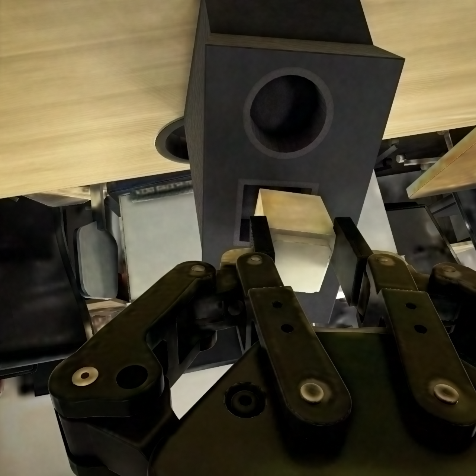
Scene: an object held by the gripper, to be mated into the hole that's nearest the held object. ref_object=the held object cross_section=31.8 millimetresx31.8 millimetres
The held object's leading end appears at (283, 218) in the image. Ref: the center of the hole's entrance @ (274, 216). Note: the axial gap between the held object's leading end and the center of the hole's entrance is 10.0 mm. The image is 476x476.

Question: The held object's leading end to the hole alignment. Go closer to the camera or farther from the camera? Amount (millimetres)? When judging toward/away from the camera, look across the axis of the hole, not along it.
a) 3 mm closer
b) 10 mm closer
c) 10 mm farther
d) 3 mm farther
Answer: d
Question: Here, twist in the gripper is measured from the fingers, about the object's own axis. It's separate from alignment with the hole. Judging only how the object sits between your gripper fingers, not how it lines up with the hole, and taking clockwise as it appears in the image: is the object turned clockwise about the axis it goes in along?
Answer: Yes
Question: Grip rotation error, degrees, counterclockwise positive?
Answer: -8°
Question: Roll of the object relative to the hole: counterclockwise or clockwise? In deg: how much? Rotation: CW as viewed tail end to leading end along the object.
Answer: clockwise, 5 degrees
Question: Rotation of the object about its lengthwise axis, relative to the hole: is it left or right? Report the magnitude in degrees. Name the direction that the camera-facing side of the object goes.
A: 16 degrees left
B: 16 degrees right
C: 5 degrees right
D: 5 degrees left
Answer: C
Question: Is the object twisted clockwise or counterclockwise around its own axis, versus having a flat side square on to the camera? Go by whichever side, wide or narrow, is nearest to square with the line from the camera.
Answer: clockwise
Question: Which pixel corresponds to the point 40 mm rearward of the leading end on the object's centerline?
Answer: (294, 263)
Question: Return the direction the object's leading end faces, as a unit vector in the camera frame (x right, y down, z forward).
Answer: [-0.02, -0.54, 0.84]
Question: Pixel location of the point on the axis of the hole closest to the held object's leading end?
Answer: (275, 225)
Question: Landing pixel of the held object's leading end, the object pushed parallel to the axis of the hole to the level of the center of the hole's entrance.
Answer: (281, 209)
